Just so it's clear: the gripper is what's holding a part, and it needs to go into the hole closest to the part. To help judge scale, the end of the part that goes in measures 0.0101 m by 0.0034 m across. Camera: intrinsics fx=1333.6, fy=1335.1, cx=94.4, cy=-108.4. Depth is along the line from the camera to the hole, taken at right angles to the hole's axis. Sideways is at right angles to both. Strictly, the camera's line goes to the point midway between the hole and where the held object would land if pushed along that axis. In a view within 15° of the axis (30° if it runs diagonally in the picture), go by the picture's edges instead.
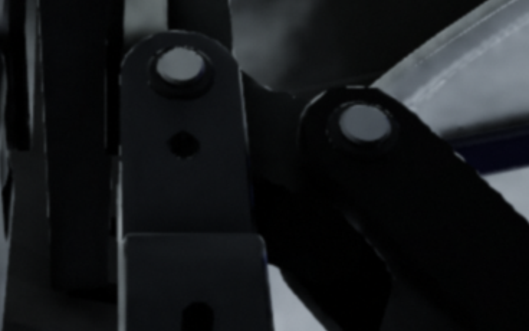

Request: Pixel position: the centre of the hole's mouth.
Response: [97, 290]

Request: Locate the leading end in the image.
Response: [79, 286]

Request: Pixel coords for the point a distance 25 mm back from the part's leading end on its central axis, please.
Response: [78, 202]

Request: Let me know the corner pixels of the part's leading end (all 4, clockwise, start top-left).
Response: [51, 281], [106, 277], [107, 290], [52, 295]

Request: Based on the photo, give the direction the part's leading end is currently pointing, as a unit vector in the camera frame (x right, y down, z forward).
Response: [0.00, 0.75, 0.67]

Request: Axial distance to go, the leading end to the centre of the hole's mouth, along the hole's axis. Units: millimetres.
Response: 1.6 mm

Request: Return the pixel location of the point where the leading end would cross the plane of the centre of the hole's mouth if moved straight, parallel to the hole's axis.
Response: [77, 291]

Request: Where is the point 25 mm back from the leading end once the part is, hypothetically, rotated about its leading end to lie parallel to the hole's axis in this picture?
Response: [118, 204]

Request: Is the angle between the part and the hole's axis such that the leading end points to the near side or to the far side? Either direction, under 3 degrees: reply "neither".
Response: Far side

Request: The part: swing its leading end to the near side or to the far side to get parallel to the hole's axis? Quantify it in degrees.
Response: 6.3 degrees to the near side

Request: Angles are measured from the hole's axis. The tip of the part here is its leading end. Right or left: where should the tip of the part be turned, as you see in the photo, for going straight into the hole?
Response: left

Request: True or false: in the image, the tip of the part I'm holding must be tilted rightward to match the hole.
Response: False

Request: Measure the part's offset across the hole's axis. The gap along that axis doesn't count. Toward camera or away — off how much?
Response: 2.0 mm toward the camera.

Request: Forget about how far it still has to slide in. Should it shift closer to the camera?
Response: No

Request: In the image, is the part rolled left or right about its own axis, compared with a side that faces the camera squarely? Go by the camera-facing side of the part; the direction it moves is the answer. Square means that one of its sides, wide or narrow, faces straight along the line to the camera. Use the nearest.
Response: Right

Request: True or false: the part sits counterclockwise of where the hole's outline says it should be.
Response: True.

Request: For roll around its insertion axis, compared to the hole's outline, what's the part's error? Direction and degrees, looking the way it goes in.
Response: Counterclockwise 7.7°
